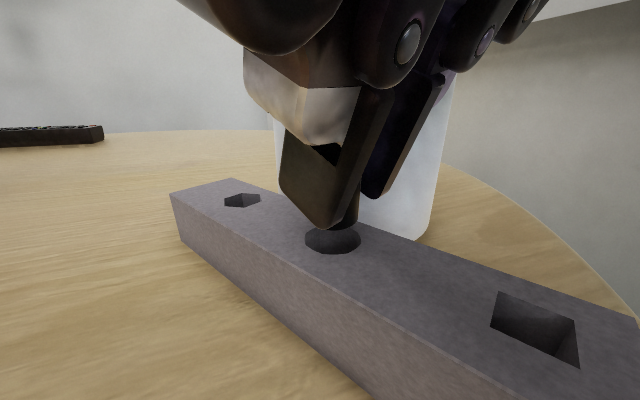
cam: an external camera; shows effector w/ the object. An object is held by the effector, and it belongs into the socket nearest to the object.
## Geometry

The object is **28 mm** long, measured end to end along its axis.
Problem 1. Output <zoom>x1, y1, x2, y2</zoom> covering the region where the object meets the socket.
<zoom>260, 180, 380, 300</zoom>
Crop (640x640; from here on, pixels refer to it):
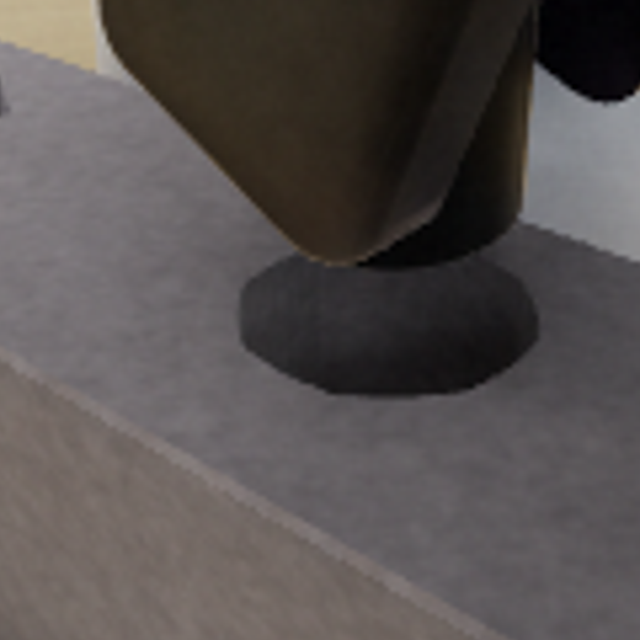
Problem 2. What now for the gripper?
Tilt the object's rear end 4 deg right and 6 deg farther from the camera, pivoting on its lower end. Shift the object 0.6 mm left and 4.6 mm closer to the camera. Then guide it straight in.
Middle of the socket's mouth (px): [386, 309]
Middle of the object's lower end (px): [398, 200]
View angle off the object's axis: 58 deg
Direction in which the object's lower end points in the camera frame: [0.08, 0.88, 0.47]
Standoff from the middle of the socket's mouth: 5.1 mm
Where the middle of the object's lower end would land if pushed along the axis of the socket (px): [397, 271]
